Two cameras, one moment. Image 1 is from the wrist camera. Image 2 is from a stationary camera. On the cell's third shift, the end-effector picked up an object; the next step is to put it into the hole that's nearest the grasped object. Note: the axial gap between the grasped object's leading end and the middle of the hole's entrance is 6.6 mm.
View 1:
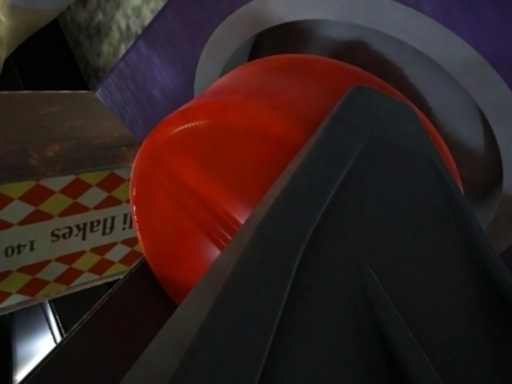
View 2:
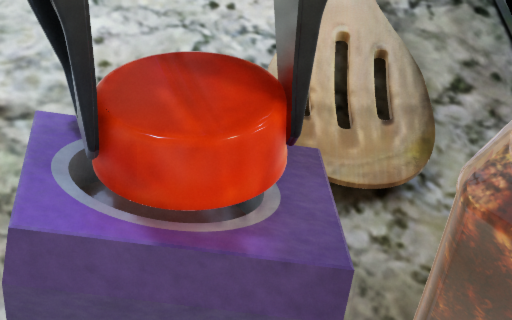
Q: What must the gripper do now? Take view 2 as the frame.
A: Tilt the object's tail end 9 degrees to the right and 9 degrees away from the viewer, pivoting on its leading end. Shift the object 0.57 cm to the left and 0.21 cm toward the viewer. Then push it straight in.
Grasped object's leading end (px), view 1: (310, 197)
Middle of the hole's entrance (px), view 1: (339, 161)
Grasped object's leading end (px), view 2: (190, 158)
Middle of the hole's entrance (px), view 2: (167, 178)
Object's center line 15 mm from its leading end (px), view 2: (189, 113)
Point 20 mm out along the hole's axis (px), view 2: (177, 115)
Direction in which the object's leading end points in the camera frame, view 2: [-0.01, 0.86, 0.51]
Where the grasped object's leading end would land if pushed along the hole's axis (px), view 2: (186, 178)
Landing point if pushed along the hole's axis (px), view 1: (323, 176)
